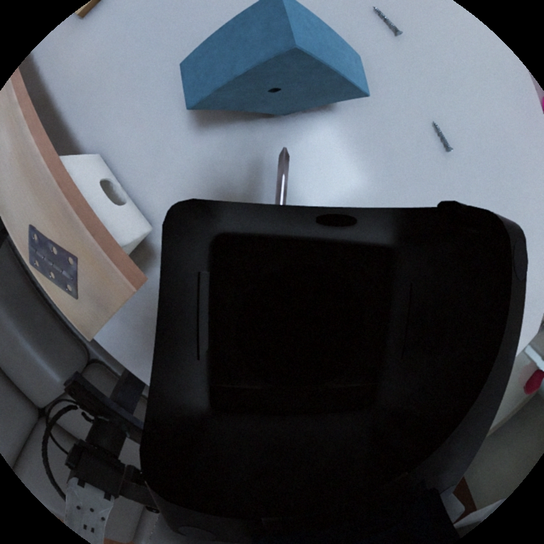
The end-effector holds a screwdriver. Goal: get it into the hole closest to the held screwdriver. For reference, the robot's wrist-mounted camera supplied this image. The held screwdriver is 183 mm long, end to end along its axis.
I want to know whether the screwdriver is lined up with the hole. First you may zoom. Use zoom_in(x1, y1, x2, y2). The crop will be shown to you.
zoom_in(200, 40, 350, 190)
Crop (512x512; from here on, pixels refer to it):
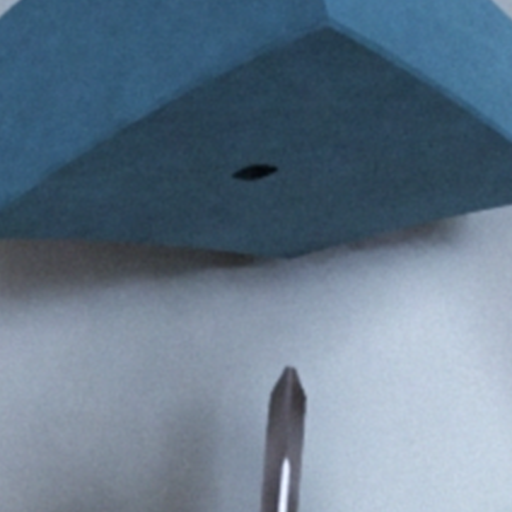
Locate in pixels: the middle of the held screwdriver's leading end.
(290, 366)
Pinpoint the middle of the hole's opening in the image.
(254, 172)
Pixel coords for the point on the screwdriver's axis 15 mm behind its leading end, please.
(282, 475)
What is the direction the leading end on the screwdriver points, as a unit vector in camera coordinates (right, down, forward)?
[0.07, -0.94, -0.32]
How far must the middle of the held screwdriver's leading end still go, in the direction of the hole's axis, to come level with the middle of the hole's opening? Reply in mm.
27.3 mm
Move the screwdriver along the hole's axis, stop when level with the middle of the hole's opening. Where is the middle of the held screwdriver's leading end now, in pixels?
(254, 179)
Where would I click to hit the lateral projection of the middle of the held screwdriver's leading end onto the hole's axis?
(292, 364)
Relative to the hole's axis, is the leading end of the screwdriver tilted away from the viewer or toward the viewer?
Away
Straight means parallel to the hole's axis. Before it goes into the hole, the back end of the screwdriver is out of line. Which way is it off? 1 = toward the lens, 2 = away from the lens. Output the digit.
1
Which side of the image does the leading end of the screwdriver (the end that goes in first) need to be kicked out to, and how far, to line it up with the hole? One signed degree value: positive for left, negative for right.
14°
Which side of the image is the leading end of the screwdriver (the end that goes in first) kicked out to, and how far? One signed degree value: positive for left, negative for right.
-14°
